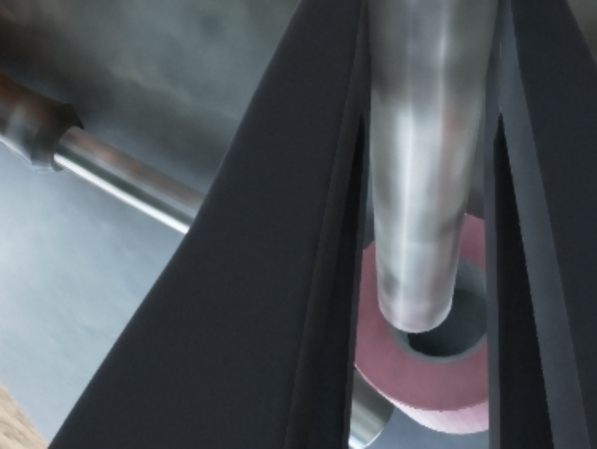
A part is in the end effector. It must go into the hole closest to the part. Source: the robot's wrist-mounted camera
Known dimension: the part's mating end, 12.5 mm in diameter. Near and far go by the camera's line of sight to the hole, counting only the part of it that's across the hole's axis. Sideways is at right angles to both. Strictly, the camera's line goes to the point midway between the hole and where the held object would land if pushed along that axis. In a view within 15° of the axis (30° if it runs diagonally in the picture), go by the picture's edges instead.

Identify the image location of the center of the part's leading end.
[414, 302]
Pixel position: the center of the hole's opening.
[441, 307]
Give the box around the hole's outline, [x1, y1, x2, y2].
[391, 260, 492, 356]
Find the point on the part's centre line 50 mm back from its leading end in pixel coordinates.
[424, 136]
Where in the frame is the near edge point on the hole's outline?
[464, 351]
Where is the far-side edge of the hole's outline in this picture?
[419, 265]
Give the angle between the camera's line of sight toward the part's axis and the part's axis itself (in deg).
23°
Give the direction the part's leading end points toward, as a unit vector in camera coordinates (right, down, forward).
[-0.05, 0.62, 0.79]
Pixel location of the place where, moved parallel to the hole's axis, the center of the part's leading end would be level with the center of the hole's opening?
[418, 307]
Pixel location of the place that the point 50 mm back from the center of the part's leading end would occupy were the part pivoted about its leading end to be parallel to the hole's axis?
[350, 185]
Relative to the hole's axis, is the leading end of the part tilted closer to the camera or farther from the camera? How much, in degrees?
Closer, 3°
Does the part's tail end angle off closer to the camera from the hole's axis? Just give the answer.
No
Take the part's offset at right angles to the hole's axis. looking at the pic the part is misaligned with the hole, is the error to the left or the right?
to the left
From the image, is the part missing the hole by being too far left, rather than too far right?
Yes
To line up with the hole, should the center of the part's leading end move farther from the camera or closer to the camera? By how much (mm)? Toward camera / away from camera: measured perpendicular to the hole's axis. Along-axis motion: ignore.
Closer, 1.9 mm
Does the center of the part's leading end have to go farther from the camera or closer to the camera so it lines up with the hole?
Closer
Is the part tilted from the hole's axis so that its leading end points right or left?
Left
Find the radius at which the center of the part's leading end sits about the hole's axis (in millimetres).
4.2 mm
